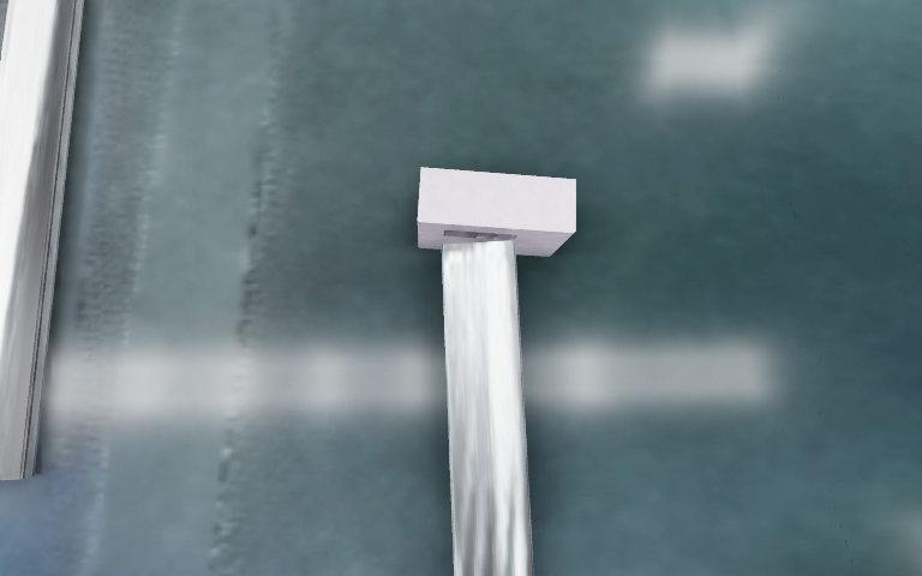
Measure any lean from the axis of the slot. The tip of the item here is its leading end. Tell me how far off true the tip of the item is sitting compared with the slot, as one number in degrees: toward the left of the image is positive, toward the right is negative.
5°

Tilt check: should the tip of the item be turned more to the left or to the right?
right

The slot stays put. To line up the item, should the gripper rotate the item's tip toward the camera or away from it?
Rotate the tip 4° away from the camera.

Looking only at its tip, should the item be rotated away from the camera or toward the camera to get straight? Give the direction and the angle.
Away from the camera, 4°

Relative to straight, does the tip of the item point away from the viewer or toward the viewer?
toward

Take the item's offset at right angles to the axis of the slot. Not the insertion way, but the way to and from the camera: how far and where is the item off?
8.0 mm too close to the camera
